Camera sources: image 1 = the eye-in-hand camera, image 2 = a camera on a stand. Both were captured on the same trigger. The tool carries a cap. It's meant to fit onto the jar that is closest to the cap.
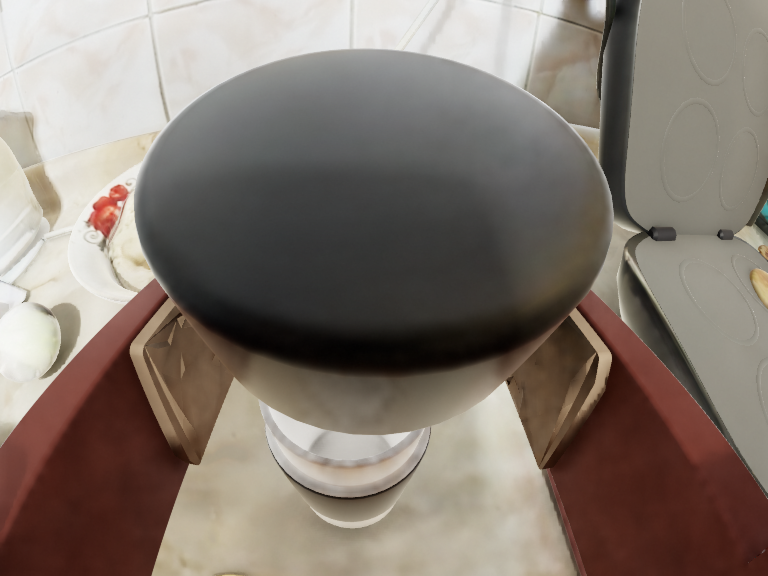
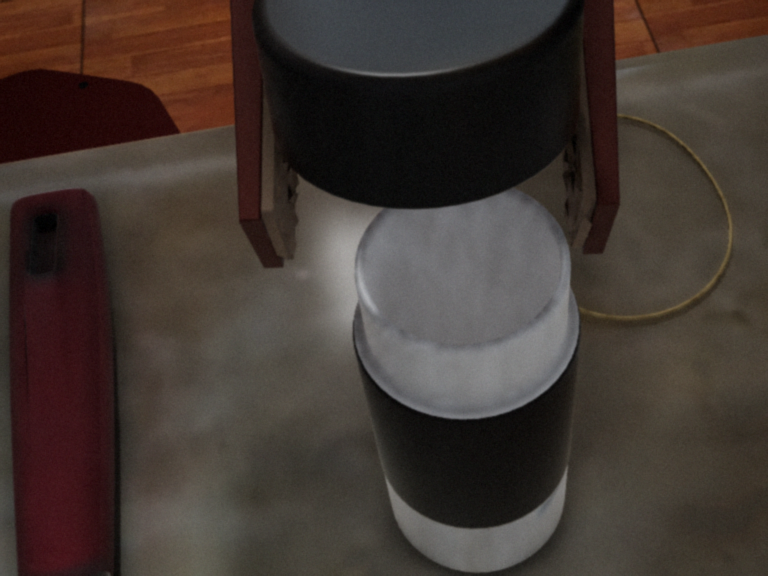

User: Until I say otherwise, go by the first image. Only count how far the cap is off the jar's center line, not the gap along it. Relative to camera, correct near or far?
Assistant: Far
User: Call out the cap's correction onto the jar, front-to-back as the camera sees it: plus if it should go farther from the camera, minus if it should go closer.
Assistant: +2.1 mm
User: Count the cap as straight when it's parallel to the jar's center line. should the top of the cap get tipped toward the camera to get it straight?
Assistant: no
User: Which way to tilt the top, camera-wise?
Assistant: Away from the camera.
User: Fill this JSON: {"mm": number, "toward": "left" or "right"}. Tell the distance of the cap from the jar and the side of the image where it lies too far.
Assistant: {"mm": 4.8, "toward": "right"}
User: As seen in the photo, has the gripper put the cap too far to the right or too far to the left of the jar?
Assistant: It has put it too far to the right.
